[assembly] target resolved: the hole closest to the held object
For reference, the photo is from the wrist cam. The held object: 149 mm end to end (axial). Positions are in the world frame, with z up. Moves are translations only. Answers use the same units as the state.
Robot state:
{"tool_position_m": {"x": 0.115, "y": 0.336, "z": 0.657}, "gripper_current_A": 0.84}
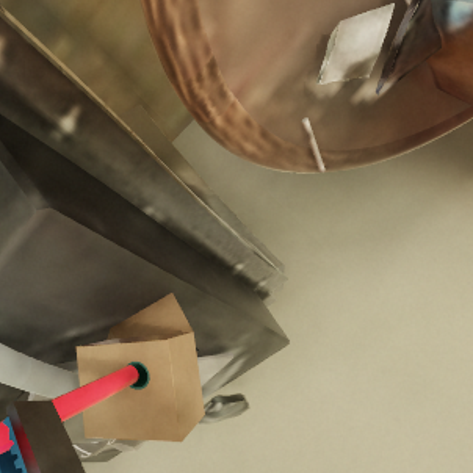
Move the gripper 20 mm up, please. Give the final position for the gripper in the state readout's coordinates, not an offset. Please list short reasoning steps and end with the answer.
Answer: Now at {"x": 0.115, "y": 0.336, "z": 0.657}
Move by {"x": 0.000, "y": 0.000, "z": 0.020}
x: 0.115 + 0.000 = 0.115
y: 0.336 + 0.000 = 0.336
z: 0.657 + 0.020 = 0.677
Answer: {"x": 0.115, "y": 0.336, "z": 0.677}
